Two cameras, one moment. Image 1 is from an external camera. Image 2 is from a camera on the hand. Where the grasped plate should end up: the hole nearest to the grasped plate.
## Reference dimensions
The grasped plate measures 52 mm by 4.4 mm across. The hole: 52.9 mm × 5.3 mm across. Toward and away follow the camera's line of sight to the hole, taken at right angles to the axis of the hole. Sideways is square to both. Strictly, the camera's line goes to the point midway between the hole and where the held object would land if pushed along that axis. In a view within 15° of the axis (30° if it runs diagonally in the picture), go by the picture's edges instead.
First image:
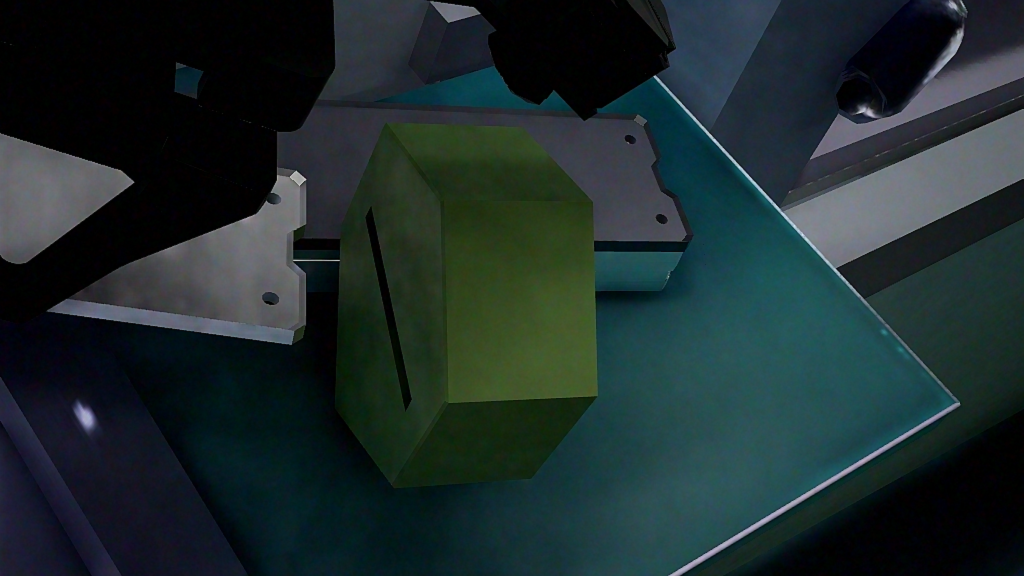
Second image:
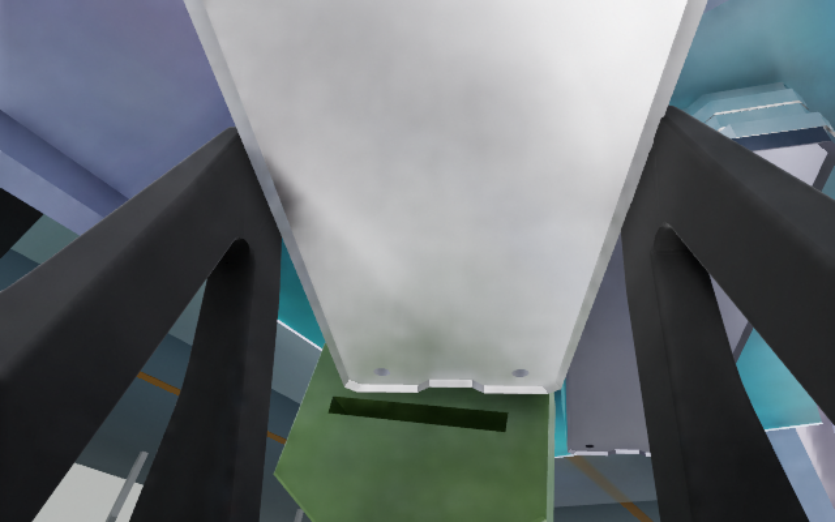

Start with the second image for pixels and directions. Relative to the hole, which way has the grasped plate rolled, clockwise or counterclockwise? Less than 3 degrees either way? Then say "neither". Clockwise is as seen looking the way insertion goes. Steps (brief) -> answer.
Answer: Across its leading end, its midline runs from (351, 383) to (553, 385)
Matched to the hole, that would run from (355, 368) to (554, 402)
So it's rolled about 10° counterclockwise
=> Counterclockwise
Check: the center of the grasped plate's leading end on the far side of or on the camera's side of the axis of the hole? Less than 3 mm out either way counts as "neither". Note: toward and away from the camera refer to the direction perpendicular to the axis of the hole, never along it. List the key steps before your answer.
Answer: The second image: leading end at (450, 384), hole at (412, 412)
The first image: leading end at (305, 254), hole at (387, 304)
Let g be the gap along the axis, d the offset away from the second image's camera, and s the offset to the right in the second image
s ≈ 12.2 mm
In the second image it looks 0.4 mm out along the axis: 0.48 g + 0.87 d - 0.08 s = 0.4
In the first image it looks 18.9 mm out along the axis: 0.95 g + 0.12 d + 0.29 s = 18.9
Solving: g = 17.2 mm, d = -7.9 mm
=> Camera's side
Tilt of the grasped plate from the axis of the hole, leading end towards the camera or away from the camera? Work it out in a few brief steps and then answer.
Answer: Leading end at (450, 384)
50 mm back along its center line: (446, 245)
If it were straight, that would be at (390, 244)
The difference has a component of 22.6 px towards the camera
At about 4.18 px/mm, that's 22.6 / 4.18 = 5.4 mm
Its rear end leans asin(5.4 / 50) = 6° that way, so its leading end points away from the camera
=> Away
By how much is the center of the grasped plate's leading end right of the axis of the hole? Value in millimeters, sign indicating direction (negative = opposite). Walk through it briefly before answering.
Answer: Leading end at (450, 384), hole at (412, 412)
Gap along the axis ≈ 17.1 mm
Pushed straight in, it lands at (463, 414)
Its miss has a component of 44.3 px right
Scale that way ≈ 3.63 px/mm
Offset = 44.3 / 3.63 = 12.2 mm
=> 12.2
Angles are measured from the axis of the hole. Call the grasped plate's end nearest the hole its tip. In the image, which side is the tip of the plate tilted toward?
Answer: Left
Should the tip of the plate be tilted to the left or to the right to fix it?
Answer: The tip should be tilted to the right.
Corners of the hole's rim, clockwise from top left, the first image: (370, 204), (411, 400), (405, 411), (365, 217)
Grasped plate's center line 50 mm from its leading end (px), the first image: (83, 220)
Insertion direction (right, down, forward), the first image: [0.92, -0.01, 0.40]
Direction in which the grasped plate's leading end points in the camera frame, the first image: [0.95, 0.15, 0.29]
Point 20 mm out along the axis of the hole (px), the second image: (391, 378)
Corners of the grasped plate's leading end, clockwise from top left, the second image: (353, 375), (553, 377), (555, 394), (351, 392)
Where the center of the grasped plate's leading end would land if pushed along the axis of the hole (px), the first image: (375, 254)
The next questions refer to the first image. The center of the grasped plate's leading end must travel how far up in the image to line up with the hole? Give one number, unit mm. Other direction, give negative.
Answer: -11.8
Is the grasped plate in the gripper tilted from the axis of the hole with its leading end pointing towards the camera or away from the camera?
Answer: Towards
